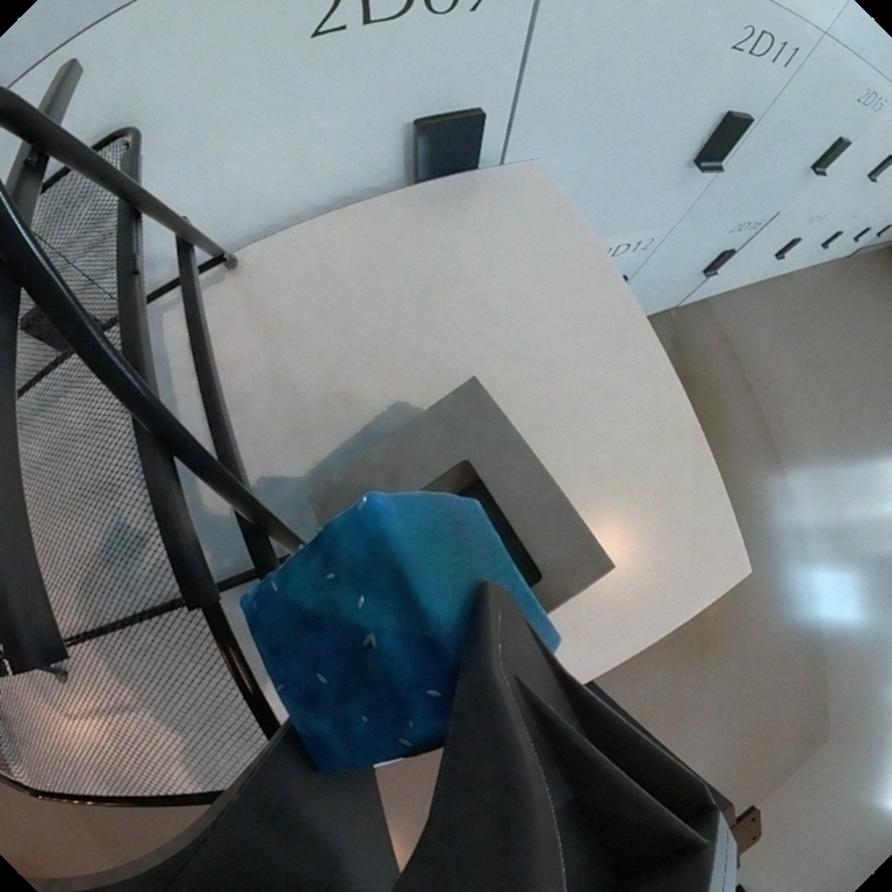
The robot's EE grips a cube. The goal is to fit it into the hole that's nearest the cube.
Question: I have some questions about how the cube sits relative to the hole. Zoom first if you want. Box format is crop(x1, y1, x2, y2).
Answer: crop(220, 390, 700, 870)
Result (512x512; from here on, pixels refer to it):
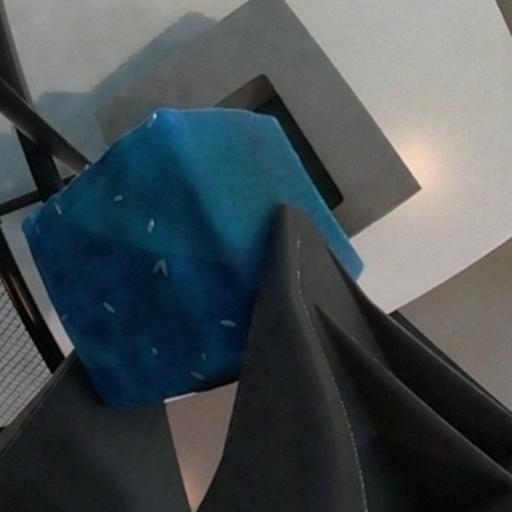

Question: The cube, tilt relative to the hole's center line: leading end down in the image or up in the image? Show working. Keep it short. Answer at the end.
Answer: Leading end at x=244, y=233
50 mm back along its center line: x=148, y=273
If it were straight, that would be at x=175, y=236
The difference has a component of 43.8 px down in the image
At about 4.19 px/mm, that's 43.8 / 4.19 = 10.5 mm
Its back end leans asin(10.5 / 50) = 12° that way, so its leading end points up in the image
Answer: up

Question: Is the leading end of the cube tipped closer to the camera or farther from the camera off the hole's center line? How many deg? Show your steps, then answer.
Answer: Leading end at x=244, y=233
50 mm back along its center line: x=148, y=273
If it were straight, that would be at x=175, y=236
The difference has a component of 23.9 px farther from the camera
At about 3.88 px/mm, that's 23.9 / 3.88 = 6.2 mm
Its back end leans asin(6.2 / 50) = 7° that way, so its leading end points closer to the camera
Answer: closer, 7 degrees

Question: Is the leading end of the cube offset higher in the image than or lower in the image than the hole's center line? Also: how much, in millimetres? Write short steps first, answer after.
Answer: Leading end at x=244, y=233, hole at x=234, y=178
Gap along the axis ≈ 17.5 mm
Pushed straight in, it lands at x=259, y=232
Its miss has a component of 50.6 px down in the image
Scale that way ≈ 2.66 px/mm
Offset = 50.6 / 2.66 = 19.0 mm
Answer: lower, 19.0 mm

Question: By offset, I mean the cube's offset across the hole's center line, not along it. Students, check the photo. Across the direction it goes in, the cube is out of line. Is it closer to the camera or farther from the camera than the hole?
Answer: Closer

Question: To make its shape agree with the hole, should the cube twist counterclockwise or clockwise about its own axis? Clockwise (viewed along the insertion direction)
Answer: counterclockwise

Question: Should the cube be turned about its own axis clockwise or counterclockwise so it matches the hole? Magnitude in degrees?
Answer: counterclockwise, 3 degrees
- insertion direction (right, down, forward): [0.32, 0.34, 0.88]
